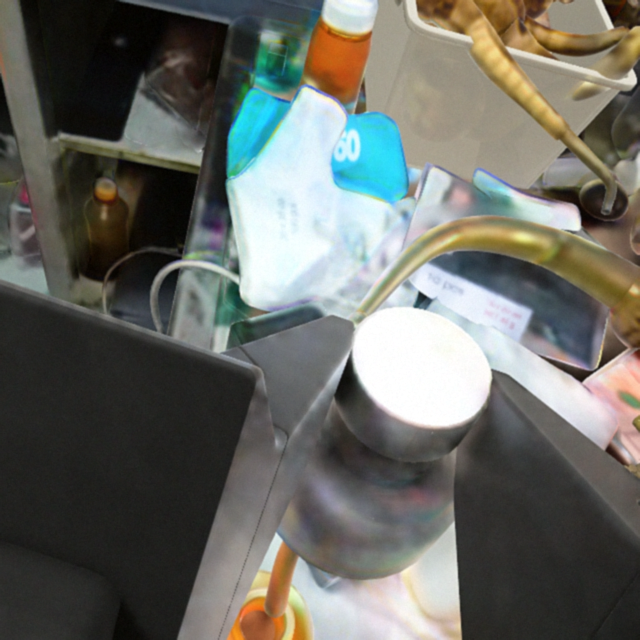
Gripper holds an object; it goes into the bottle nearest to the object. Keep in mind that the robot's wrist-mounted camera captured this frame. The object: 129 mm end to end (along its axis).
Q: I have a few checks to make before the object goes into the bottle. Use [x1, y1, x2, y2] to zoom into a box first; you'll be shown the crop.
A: [200, 530, 310, 640]
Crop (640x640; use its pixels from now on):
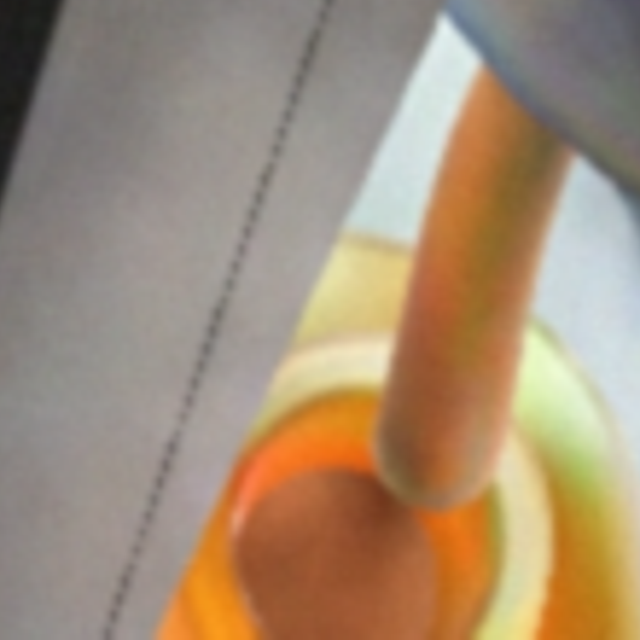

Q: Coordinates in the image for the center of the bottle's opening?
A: (368, 531)

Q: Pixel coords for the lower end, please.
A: (433, 446)

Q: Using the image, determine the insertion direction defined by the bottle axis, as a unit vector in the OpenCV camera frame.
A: [-0.21, 0.57, 0.79]

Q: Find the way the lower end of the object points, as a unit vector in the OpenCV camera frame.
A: [-0.22, 0.63, 0.75]

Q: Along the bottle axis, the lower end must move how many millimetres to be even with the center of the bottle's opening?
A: Can't tell exactly when looking along the axis: about 0 to 23 mm. A side view would help.

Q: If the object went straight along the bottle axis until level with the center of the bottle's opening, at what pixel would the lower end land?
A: (400, 492)

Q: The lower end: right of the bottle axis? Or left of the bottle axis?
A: right

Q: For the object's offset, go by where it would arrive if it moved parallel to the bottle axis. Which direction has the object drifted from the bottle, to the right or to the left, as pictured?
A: It has drifted to the right.

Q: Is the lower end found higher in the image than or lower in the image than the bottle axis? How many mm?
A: higher, 2 mm

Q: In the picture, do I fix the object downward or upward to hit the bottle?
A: Fix it downward in the picture.

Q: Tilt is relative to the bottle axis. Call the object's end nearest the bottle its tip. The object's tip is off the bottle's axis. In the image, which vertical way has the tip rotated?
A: Down
